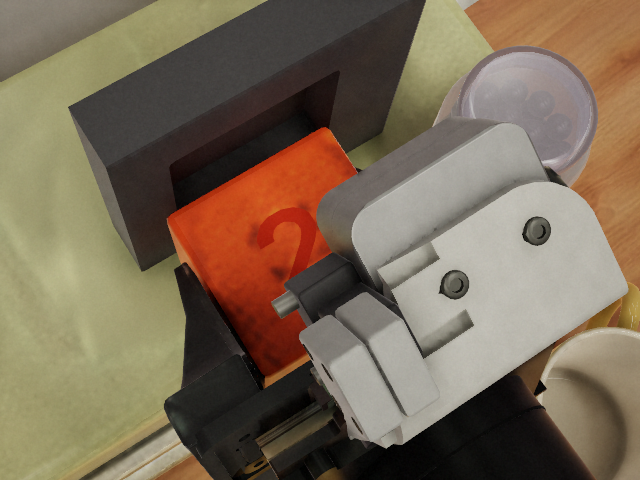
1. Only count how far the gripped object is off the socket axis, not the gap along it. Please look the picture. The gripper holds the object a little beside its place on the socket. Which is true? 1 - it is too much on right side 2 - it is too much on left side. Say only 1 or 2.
2

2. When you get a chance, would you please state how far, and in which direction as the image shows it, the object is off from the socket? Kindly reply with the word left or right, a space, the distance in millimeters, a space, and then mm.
left 10 mm

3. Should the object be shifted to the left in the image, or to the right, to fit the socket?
It should be shifted to the right.

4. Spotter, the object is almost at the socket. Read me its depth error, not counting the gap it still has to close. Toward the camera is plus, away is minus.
-9 mm

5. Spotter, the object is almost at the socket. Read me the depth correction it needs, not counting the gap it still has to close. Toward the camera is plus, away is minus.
+9 mm

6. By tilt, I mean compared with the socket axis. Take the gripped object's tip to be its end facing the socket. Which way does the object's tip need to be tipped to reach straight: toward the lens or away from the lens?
Away from the lens, by 2°.

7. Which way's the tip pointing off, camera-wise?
Toward the camera.

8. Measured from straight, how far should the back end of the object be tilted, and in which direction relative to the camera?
2°, toward the camera
